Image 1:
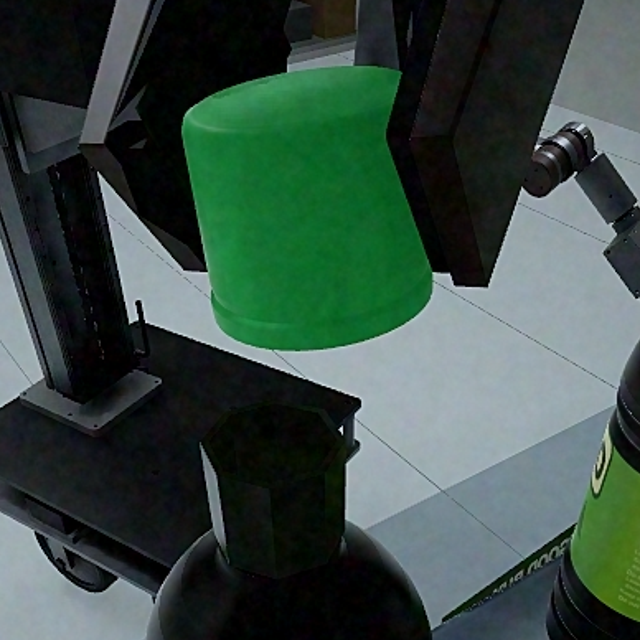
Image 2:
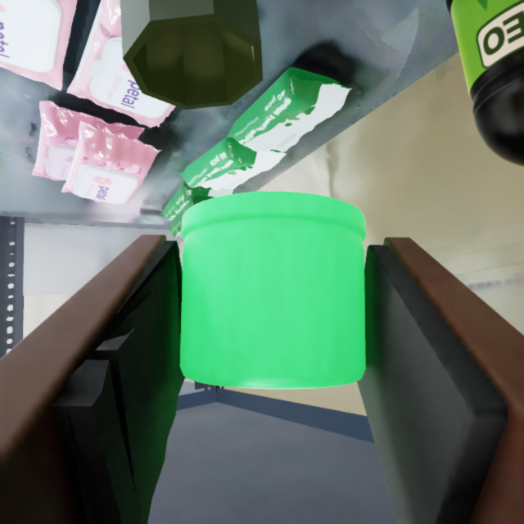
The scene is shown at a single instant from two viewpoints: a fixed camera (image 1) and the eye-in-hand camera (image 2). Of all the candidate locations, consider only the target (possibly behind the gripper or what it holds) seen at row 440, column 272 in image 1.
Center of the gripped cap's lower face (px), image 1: (322, 298)
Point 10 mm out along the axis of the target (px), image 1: (269, 391)
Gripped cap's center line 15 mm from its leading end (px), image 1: (308, 184)
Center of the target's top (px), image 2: (198, 70)
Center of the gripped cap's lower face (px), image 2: (273, 223)
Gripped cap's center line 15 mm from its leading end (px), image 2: (272, 312)
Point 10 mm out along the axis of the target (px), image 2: (202, 122)
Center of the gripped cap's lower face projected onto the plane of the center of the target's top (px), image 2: (255, 70)
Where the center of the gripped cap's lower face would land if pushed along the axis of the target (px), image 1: (324, 460)

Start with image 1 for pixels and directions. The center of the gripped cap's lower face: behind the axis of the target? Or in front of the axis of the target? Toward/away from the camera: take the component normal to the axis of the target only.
In front

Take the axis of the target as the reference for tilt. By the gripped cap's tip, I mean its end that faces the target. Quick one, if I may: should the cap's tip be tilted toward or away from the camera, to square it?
Away

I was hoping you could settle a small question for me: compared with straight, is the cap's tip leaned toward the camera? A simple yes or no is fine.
Yes

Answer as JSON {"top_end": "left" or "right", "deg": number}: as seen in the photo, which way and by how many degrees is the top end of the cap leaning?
{"top_end": "left", "deg": 5}

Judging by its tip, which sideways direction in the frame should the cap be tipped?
Left
